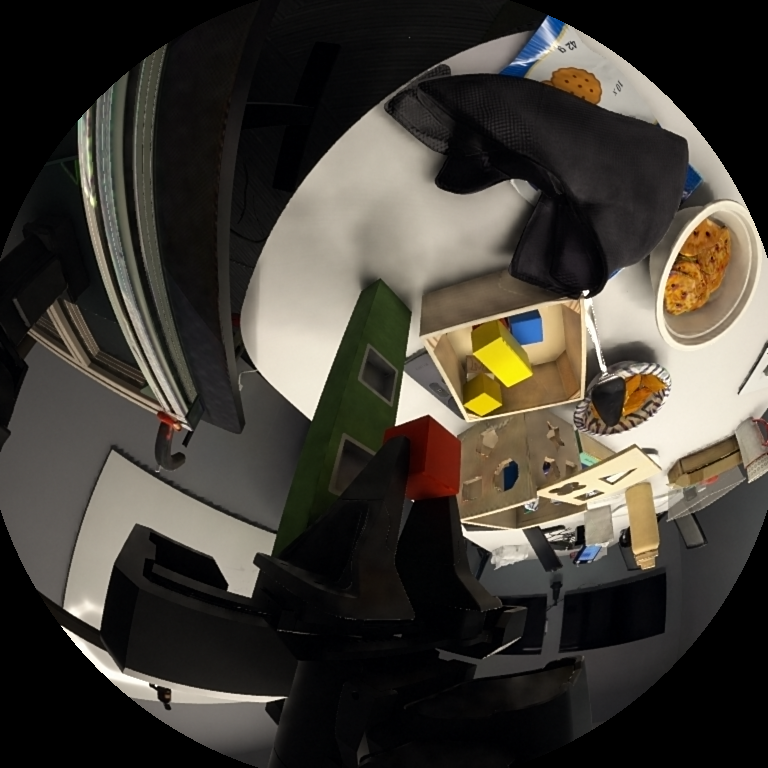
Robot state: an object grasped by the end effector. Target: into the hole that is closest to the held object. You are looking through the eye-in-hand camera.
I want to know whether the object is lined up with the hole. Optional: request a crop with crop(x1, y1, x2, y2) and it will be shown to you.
crop(310, 360, 490, 540)
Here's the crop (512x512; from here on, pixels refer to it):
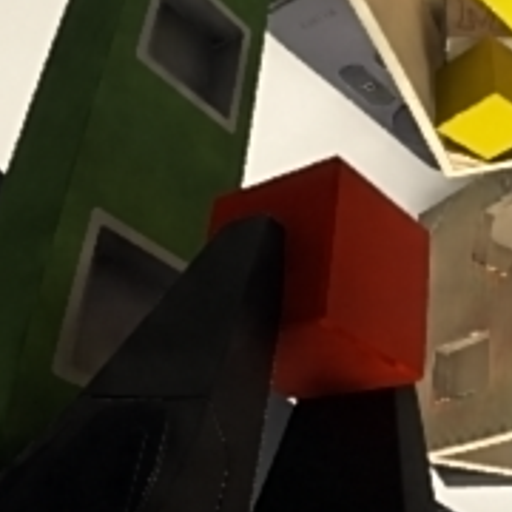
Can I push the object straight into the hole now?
Not yet. Swing the object's tail end 2.4° away from the camera, pivoting on its leading end. Move the object 1.7 mm towards the camera. Then push it straight in.
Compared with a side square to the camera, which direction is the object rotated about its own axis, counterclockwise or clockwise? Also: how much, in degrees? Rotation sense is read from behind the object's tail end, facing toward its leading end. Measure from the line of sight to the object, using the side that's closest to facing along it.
Clockwise, 31.5°
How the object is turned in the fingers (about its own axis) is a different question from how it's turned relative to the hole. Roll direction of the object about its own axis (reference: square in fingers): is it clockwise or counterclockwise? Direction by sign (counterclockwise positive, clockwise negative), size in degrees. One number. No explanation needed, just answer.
-0.9
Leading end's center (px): (253, 301)
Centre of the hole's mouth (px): (138, 320)
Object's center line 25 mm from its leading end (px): (373, 273)
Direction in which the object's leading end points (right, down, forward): [-0.71, 0.35, 0.61]
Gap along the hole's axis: 27.3 mm
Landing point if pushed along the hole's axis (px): (144, 320)
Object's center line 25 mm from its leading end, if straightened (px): (377, 277)
